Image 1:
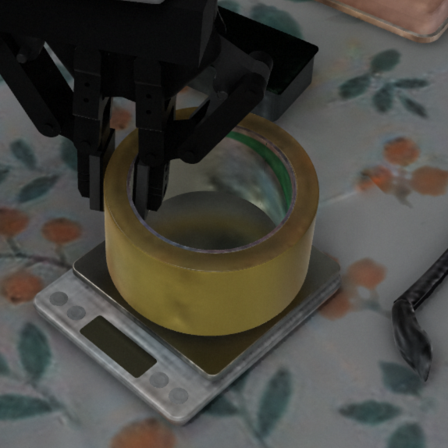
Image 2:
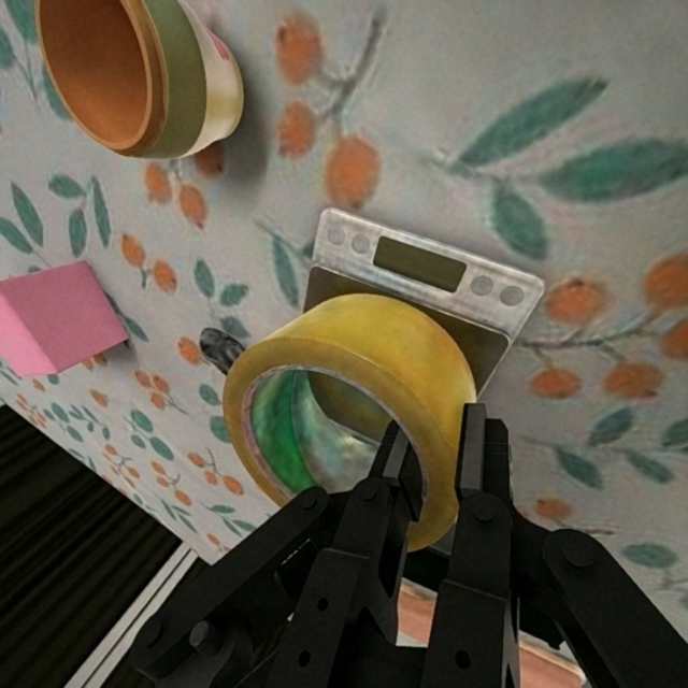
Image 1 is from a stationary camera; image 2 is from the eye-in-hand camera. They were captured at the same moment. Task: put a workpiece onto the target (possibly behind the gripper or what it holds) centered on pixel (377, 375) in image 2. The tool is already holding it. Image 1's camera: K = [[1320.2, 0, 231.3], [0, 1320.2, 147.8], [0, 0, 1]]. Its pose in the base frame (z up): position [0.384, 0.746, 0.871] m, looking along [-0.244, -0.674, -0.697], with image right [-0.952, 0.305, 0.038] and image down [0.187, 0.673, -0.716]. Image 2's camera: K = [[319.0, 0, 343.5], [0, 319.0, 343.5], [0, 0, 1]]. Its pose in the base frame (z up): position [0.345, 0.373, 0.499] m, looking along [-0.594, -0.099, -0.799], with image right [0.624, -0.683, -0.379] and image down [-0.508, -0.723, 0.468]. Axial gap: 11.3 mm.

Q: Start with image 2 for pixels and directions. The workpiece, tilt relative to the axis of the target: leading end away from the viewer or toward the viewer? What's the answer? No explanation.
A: Away
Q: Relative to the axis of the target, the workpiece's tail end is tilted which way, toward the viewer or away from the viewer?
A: Toward
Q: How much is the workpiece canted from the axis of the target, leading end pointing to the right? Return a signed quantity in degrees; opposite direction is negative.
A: +4
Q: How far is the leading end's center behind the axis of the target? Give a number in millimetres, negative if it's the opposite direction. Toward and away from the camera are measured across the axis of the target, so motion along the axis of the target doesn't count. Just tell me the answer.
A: +0.5
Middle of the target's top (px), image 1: (206, 266)
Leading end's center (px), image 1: (207, 250)
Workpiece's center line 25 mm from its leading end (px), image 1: (209, 219)
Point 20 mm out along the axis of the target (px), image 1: (207, 239)
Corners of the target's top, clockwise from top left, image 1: (67, 265), (201, 167), (345, 266), (212, 380)
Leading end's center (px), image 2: (371, 388)
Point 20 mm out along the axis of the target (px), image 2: (365, 397)
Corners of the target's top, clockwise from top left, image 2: (309, 260), (516, 337), (433, 469), (288, 399)
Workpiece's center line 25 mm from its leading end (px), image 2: (351, 416)
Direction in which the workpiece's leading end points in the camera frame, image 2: [0.42, -0.40, 0.81]
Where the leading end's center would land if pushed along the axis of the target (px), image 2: (377, 376)
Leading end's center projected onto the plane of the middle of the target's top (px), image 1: (207, 265)
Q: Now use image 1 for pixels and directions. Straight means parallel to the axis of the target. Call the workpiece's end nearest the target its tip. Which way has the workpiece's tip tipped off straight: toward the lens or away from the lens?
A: Away from the lens, by 5°.
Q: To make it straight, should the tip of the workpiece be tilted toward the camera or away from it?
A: The tip should be tilted 5° toward the camera.
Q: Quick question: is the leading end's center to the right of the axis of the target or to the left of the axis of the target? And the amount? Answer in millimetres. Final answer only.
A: 0.2 mm right
